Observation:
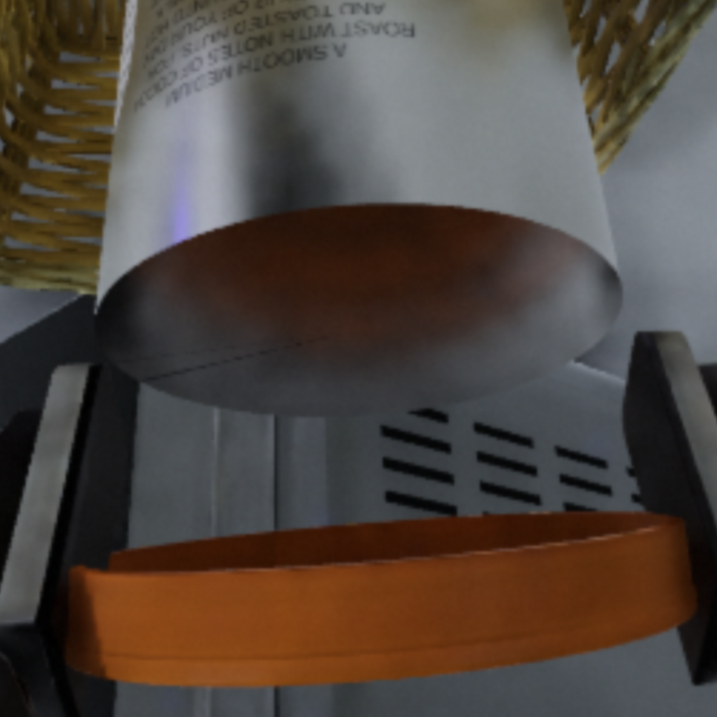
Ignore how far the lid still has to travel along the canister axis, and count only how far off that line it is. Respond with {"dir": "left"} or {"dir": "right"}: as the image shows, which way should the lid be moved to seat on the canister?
{"dir": "left"}

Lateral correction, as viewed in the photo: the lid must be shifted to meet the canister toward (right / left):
Left

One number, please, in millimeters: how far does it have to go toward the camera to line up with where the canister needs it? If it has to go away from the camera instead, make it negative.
+3.6 mm

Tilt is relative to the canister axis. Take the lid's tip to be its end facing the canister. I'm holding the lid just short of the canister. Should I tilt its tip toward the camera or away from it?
Away from the camera.
